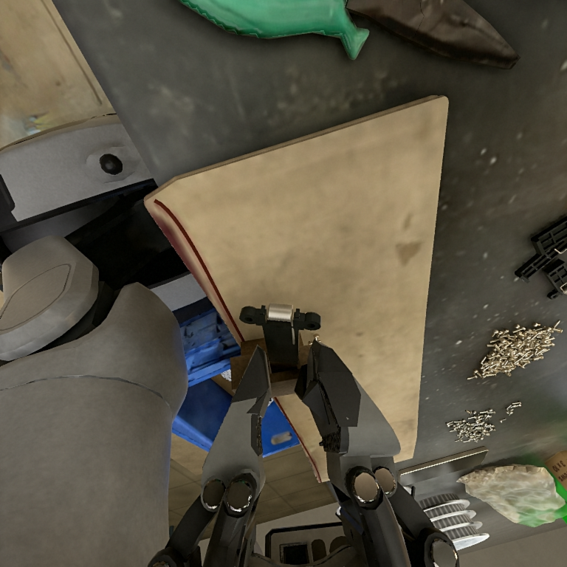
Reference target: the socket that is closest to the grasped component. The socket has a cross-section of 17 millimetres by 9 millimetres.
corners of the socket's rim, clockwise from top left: (268, 357), (297, 352), (300, 368), (270, 373)

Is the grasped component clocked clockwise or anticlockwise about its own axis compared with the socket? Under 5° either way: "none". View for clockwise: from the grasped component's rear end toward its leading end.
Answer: clockwise

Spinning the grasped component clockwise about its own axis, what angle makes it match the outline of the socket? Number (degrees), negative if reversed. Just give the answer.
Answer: -16
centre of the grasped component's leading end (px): (284, 357)
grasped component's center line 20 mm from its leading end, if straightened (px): (283, 344)
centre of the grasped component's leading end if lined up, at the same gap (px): (283, 357)

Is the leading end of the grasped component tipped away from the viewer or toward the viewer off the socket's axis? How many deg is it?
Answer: toward, 5°

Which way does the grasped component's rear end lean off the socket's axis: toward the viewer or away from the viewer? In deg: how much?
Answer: away, 5°
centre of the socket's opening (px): (284, 362)

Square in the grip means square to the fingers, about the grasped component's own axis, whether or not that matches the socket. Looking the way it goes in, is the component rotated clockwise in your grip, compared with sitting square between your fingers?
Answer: Yes

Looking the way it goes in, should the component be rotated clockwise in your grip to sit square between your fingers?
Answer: No
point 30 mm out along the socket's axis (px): (282, 344)
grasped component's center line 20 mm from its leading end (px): (283, 340)
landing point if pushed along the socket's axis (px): (284, 362)
